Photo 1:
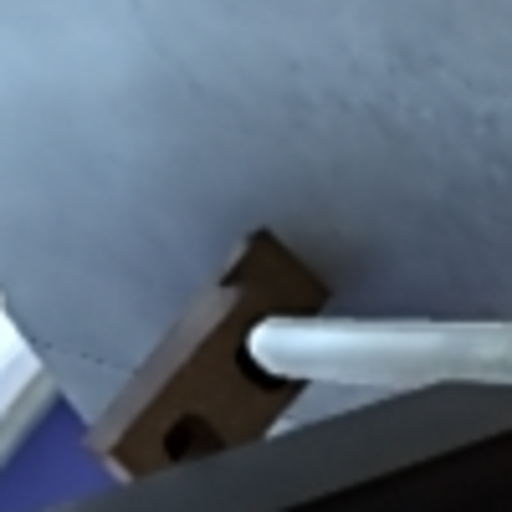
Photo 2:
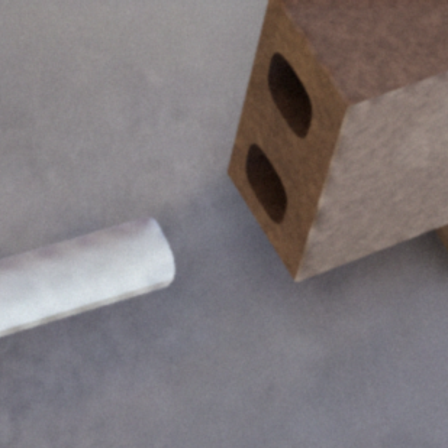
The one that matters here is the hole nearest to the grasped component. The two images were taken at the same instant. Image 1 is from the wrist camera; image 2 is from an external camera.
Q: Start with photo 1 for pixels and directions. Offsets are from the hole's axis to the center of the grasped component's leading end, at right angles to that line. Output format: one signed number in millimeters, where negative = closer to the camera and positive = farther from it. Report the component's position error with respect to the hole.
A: -5

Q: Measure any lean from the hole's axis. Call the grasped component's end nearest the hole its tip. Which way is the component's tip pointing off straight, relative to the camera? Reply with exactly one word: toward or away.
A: toward

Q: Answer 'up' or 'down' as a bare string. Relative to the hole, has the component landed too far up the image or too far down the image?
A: up

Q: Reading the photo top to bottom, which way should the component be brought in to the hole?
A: Toward the bottom
